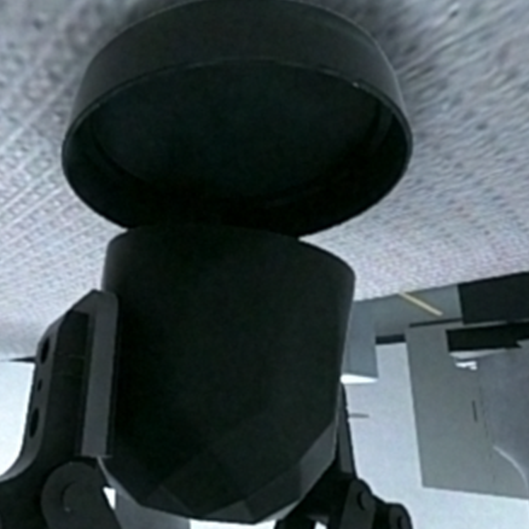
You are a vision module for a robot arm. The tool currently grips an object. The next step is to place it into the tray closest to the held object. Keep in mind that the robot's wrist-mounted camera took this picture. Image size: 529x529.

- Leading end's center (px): (226, 272)
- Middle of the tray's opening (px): (230, 185)
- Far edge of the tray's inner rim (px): (229, 245)
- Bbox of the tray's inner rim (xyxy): [68, 63, 404, 245]
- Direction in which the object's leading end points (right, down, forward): [0.15, -0.96, 0.23]
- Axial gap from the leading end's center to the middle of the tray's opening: 12.2 mm
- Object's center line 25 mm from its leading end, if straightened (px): (226, 353)
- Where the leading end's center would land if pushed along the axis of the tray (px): (226, 235)
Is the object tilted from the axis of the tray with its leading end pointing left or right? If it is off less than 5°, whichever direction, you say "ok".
Right
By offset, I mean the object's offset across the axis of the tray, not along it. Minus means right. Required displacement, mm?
-1.0 mm
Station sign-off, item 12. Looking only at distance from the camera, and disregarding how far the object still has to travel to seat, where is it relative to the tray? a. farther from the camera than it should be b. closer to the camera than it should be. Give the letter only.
a
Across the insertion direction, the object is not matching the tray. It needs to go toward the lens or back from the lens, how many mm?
Toward the lens, 30.8 mm.
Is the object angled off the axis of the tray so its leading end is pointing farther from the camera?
No
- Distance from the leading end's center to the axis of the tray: 30.8 mm
